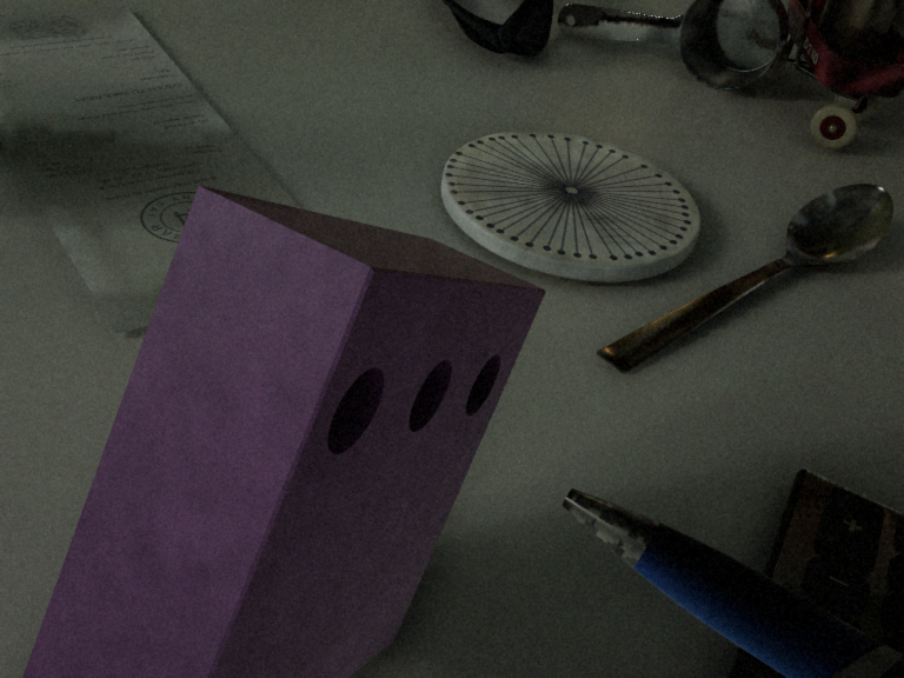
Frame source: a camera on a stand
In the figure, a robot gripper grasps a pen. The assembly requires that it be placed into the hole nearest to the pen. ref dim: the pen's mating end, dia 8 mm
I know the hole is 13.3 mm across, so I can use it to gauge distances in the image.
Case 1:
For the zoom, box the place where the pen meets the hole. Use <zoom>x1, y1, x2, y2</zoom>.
<zoom>230, 138, 770, 678</zoom>
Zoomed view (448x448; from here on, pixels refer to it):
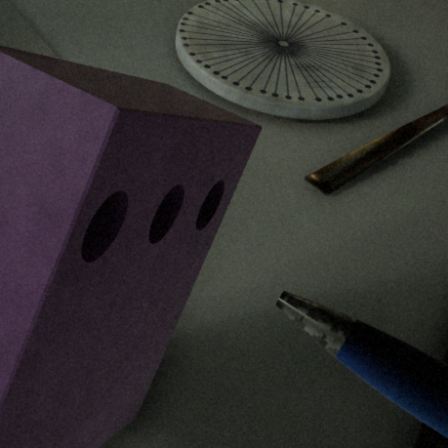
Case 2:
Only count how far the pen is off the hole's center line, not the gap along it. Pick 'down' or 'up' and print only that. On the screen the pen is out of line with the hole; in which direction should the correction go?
up
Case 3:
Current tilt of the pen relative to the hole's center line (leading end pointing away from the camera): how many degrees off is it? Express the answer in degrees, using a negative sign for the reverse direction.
-4
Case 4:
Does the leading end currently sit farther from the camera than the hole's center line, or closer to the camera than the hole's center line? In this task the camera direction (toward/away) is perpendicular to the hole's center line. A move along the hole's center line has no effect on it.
Farther
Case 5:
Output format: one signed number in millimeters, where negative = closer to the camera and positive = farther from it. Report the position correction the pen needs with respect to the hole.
-4
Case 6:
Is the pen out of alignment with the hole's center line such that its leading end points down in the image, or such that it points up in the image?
Up
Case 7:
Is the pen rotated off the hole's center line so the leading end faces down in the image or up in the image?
Up
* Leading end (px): (279, 297)
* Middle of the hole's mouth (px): (167, 214)
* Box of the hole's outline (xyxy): [148, 184, 184, 243]
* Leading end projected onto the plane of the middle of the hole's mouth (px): (163, 236)
